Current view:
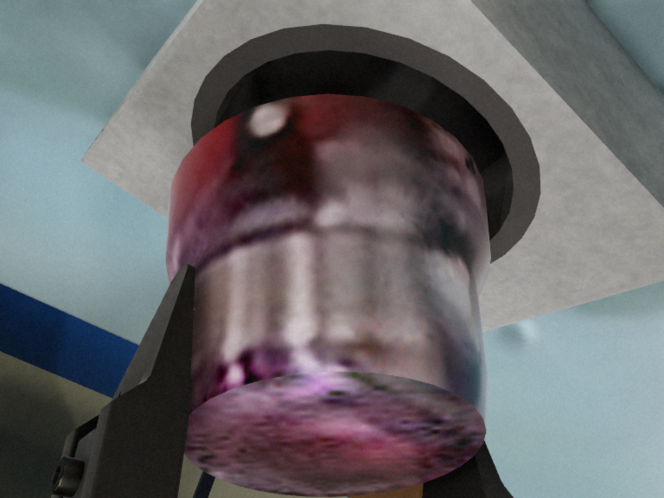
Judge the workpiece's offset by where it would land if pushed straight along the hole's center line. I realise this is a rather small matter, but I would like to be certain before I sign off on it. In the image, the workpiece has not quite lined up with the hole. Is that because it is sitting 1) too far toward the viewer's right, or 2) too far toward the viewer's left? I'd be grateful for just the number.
2

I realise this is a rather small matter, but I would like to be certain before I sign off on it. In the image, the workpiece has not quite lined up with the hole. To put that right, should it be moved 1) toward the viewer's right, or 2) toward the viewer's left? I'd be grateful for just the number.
1

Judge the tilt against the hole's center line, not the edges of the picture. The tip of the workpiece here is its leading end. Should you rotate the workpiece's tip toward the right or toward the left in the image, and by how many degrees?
Toward the right, 15°

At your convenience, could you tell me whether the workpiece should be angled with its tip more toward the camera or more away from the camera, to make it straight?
Toward

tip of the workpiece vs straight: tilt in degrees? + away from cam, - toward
+7°

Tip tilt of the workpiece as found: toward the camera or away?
As found, the tip is tilted 7° away from the camera.
